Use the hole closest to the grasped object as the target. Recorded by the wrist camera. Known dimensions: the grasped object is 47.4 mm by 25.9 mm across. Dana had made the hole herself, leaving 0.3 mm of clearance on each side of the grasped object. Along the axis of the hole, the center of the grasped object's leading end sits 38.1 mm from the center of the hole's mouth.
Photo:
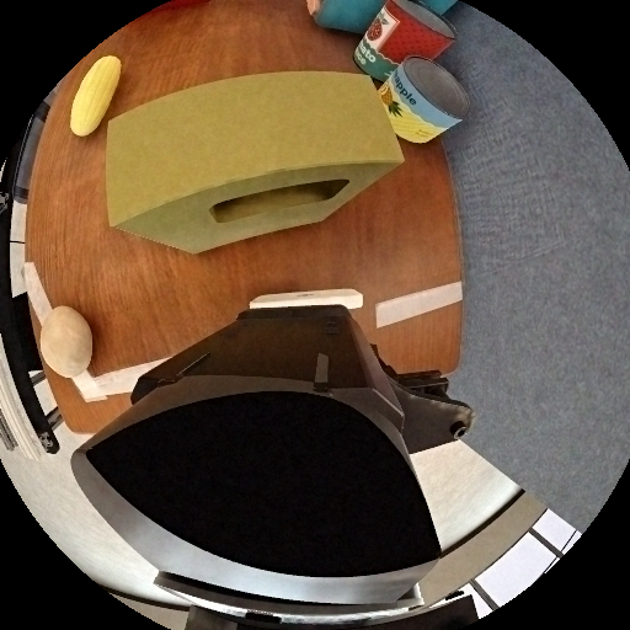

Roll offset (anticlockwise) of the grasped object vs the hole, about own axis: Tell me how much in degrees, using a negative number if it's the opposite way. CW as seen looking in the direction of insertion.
12
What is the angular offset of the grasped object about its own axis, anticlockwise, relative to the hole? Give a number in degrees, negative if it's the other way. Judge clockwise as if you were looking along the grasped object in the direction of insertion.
12
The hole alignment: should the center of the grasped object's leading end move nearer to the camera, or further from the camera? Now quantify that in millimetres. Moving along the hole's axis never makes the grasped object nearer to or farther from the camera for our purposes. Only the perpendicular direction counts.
Nearer, 20 mm
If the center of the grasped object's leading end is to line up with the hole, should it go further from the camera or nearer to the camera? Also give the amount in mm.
Nearer, 20 mm
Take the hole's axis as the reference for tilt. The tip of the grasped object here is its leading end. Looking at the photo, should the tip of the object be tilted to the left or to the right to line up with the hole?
To the left.
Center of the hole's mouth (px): [279, 200]
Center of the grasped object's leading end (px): [305, 294]
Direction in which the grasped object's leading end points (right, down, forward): [-0.07, -0.97, -0.22]
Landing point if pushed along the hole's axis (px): [284, 211]
